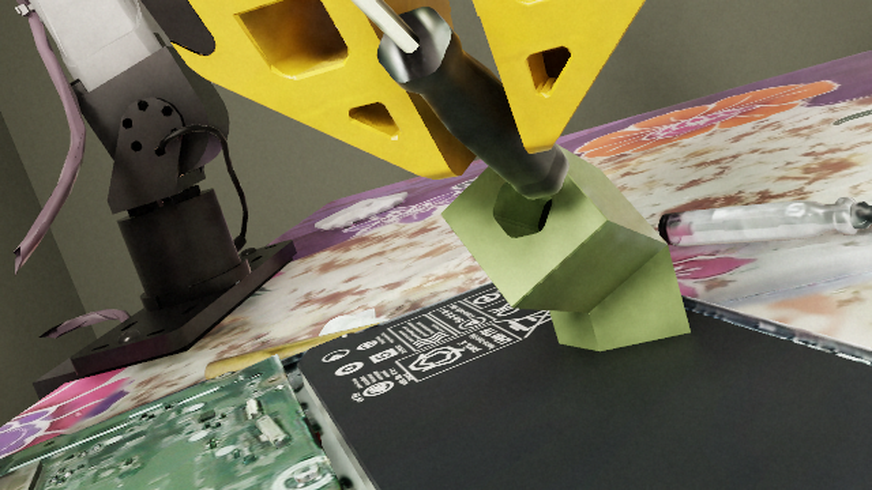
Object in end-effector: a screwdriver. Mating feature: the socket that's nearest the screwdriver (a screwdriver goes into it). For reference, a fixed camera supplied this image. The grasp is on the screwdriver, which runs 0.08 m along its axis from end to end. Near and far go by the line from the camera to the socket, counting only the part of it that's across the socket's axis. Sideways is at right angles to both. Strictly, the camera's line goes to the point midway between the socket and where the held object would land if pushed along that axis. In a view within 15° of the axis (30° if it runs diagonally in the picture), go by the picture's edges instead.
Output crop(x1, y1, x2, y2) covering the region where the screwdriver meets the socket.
crop(380, 0, 720, 340)
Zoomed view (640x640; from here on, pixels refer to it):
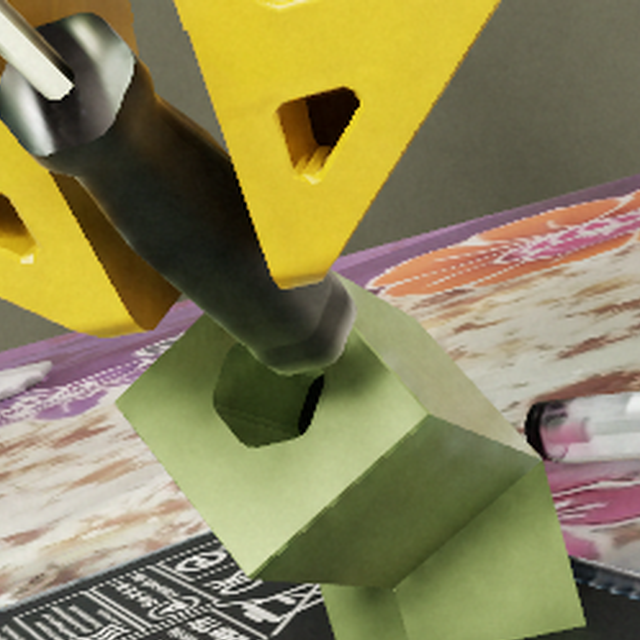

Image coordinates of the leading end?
[307, 327]

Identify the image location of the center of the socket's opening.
[267, 389]

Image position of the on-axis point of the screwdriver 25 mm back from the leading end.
[210, 230]

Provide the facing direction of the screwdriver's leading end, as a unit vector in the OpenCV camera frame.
[0.40, 0.21, 0.89]

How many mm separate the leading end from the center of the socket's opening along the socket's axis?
10 mm

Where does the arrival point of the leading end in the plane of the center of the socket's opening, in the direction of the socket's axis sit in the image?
[343, 344]

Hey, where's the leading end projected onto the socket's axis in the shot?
[227, 375]

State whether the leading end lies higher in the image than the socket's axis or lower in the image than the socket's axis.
higher

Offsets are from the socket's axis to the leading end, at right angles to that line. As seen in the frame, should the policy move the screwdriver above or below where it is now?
Below

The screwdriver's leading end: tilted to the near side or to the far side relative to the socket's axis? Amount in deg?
1 degree to the far side

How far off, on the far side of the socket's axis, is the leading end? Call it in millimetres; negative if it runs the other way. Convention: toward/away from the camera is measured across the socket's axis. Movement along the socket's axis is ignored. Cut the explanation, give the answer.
-5

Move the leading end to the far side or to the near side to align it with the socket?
far side

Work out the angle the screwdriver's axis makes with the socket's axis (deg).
8
